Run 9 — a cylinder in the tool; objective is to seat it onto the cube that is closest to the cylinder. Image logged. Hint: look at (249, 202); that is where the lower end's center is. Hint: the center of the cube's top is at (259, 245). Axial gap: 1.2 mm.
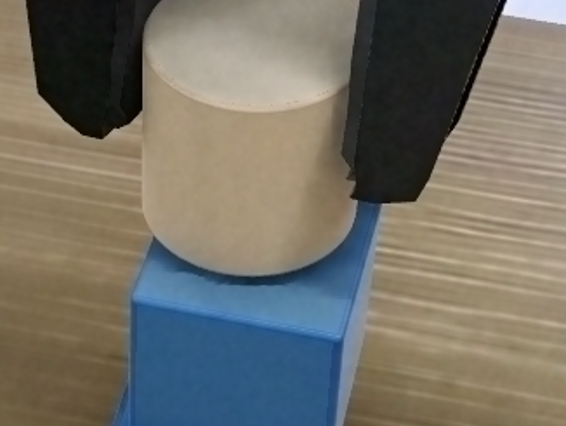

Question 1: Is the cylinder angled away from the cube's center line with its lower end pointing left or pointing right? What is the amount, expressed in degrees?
1° right
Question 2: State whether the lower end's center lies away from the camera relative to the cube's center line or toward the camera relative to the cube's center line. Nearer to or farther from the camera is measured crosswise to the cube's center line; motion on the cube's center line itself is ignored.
away
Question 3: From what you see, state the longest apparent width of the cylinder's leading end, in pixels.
214
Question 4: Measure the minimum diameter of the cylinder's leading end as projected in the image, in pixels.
146
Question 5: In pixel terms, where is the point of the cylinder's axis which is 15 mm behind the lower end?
(252, 118)
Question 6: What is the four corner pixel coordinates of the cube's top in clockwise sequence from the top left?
(181, 158), (384, 195), (345, 341), (126, 298)
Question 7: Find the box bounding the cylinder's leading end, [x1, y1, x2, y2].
[142, 132, 356, 278]
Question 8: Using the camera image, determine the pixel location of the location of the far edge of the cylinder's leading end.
(253, 132)
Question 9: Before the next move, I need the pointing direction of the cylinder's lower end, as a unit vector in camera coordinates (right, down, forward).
[-0.03, 0.77, 0.64]
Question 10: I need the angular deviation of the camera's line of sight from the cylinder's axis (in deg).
47
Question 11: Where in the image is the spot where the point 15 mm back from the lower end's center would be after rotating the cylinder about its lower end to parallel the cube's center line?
(253, 119)
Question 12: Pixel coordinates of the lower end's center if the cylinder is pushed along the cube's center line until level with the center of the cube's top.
(249, 208)
